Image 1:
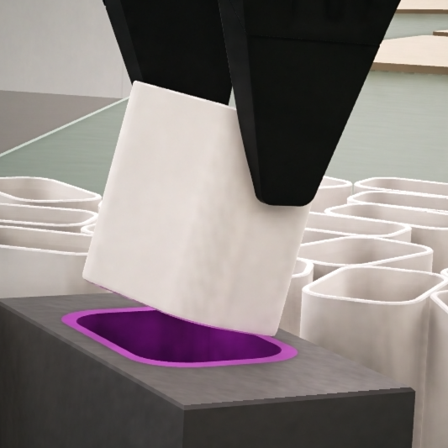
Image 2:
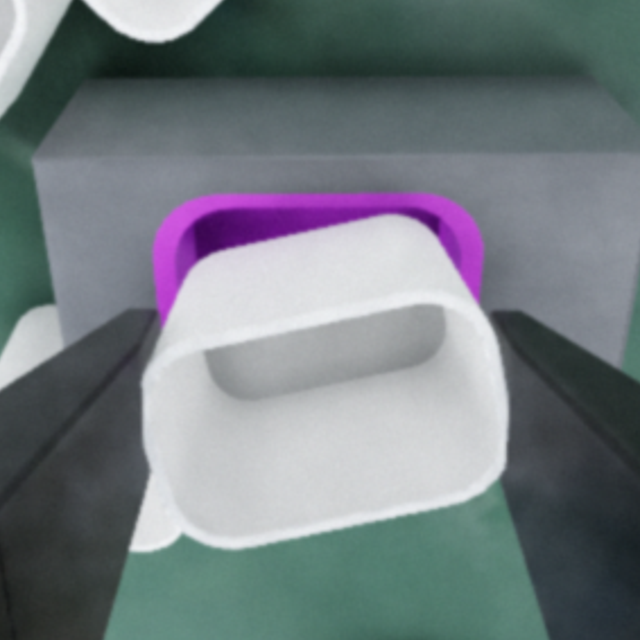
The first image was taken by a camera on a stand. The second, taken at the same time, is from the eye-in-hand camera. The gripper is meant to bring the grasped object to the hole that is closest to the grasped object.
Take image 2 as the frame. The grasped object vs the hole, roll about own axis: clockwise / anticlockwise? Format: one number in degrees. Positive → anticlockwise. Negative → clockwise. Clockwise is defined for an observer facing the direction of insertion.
+12

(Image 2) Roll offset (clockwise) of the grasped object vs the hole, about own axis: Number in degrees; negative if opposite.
-12

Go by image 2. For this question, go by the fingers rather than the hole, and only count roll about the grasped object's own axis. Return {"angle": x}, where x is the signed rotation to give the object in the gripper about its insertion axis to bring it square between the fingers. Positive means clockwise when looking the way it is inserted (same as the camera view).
{"angle": 13}

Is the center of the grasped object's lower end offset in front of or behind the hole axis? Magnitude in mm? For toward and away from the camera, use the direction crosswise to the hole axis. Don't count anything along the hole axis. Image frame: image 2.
Behind, 0.2 mm

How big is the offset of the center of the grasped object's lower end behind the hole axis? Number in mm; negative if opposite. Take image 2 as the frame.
+0.2

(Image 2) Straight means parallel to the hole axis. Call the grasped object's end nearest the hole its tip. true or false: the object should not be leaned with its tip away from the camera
true

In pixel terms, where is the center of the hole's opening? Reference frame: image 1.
(176, 334)

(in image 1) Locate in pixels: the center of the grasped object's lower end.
(177, 307)

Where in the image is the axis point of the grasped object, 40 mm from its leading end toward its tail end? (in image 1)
(228, 116)

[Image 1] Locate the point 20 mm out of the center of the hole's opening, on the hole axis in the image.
(181, 237)

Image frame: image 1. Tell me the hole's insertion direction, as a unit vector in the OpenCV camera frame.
[-0.05, 0.98, 0.17]

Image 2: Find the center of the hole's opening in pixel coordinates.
(318, 293)

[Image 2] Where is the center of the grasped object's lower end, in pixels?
(319, 312)

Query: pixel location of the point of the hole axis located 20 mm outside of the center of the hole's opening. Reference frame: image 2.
(320, 362)

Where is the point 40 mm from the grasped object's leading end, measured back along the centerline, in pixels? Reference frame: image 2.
(325, 418)

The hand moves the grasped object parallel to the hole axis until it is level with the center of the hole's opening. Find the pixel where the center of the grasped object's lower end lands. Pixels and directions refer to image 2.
(319, 294)

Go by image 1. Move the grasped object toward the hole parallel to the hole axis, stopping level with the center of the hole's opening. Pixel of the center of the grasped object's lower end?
(175, 334)
